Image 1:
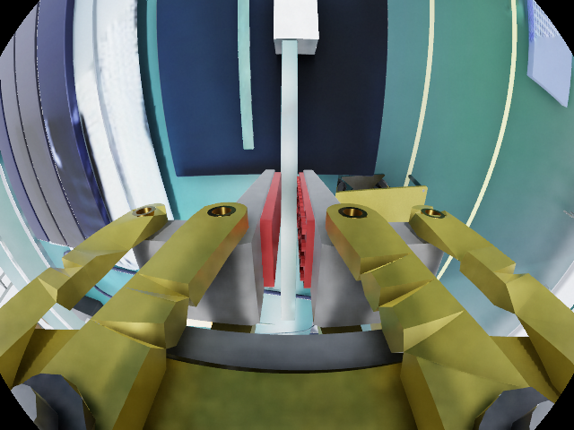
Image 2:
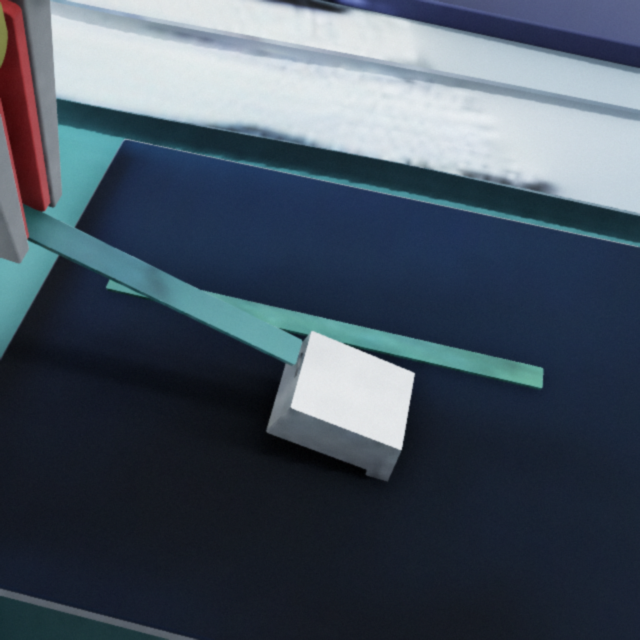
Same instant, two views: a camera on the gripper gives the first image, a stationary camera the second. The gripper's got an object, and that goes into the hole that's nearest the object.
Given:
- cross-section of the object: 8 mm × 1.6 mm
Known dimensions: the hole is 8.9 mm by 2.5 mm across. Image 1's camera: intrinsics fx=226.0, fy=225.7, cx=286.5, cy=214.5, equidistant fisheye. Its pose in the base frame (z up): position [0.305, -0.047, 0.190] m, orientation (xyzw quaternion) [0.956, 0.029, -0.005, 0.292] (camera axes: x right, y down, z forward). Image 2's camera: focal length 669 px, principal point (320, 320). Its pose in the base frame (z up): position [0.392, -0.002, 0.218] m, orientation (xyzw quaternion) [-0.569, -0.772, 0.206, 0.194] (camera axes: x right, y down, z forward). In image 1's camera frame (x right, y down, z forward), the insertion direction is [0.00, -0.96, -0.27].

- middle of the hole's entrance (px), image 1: (290, 41)
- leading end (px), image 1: (289, 41)
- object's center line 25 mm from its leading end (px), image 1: (289, 79)
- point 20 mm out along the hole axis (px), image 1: (290, 72)
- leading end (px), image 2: (298, 353)
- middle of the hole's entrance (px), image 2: (298, 363)
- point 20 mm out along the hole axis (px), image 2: (233, 337)
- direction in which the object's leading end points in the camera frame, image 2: [0.85, 0.43, 0.30]
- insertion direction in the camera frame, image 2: [0.90, 0.38, 0.21]
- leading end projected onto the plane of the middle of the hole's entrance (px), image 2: (305, 356)
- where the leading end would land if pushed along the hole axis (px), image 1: (289, 38)

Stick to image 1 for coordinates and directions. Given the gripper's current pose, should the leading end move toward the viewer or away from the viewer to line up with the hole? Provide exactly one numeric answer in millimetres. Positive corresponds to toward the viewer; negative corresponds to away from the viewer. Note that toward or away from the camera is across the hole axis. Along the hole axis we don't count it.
-4.8

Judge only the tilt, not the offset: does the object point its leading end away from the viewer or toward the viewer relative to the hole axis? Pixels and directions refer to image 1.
away

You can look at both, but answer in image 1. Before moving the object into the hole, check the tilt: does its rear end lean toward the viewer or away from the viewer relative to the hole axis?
toward

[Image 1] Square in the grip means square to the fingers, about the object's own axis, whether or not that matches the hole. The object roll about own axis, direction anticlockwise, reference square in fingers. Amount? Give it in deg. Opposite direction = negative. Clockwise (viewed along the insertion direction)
-2

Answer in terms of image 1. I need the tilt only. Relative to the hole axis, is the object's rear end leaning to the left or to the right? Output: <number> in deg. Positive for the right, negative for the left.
0

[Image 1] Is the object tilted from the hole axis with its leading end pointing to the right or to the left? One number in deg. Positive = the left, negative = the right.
0

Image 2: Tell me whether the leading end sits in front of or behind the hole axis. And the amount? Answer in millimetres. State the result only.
4.1 mm in front
